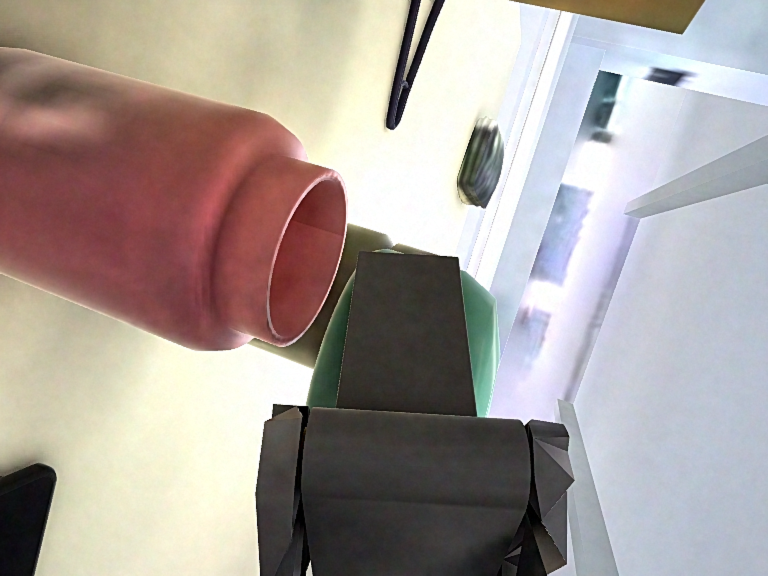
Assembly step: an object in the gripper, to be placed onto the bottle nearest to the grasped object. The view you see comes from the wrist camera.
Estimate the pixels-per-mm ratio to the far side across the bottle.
1.2
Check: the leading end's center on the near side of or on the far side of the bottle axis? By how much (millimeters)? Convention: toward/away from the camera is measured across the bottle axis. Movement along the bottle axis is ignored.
1.9 mm to the near side
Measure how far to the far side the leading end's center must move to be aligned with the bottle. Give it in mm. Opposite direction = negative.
1.9
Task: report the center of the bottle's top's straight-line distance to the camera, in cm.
17.0 cm
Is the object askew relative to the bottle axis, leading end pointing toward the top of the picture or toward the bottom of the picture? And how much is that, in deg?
4° down
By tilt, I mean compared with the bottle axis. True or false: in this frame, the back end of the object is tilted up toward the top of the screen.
True
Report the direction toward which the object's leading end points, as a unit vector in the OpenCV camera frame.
[-0.94, -0.24, 0.23]
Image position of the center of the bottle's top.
x=310, y=260
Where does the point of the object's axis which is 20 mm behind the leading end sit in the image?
x=417, y=389
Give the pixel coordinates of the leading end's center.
x=351, y=369
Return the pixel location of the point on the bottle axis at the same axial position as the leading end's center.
x=383, y=284
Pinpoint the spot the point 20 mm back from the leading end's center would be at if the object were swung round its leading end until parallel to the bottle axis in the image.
x=415, y=394
